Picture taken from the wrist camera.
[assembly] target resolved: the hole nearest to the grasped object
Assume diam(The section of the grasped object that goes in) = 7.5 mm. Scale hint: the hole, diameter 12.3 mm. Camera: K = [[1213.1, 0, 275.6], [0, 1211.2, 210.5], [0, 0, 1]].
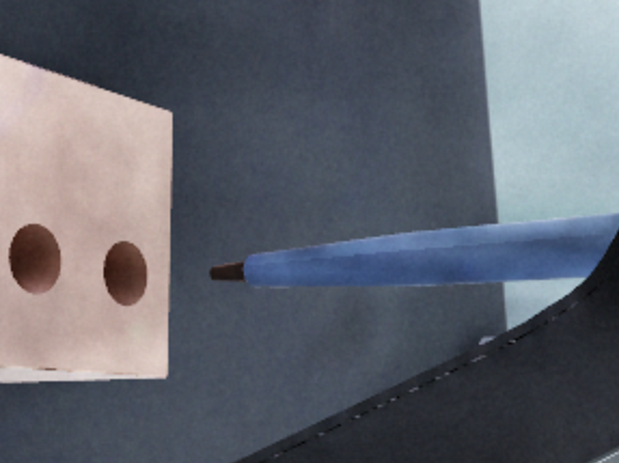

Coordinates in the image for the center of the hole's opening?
(126, 273)
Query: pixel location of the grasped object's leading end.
(214, 273)
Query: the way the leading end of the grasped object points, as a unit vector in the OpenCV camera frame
[-0.81, 0.09, 0.58]
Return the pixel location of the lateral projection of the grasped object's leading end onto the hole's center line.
(205, 265)
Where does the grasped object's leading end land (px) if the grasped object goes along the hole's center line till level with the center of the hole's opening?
(135, 280)
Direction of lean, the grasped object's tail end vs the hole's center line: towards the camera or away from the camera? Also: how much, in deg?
1 degree towards
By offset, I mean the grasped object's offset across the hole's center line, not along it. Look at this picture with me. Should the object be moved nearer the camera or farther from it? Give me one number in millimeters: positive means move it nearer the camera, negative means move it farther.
+2 mm
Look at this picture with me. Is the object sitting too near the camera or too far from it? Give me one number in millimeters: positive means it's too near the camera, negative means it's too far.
-2 mm
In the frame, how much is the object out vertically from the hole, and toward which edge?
2 mm, toward the bottom edge
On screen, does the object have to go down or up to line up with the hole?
Up
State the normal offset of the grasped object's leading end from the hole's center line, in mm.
3
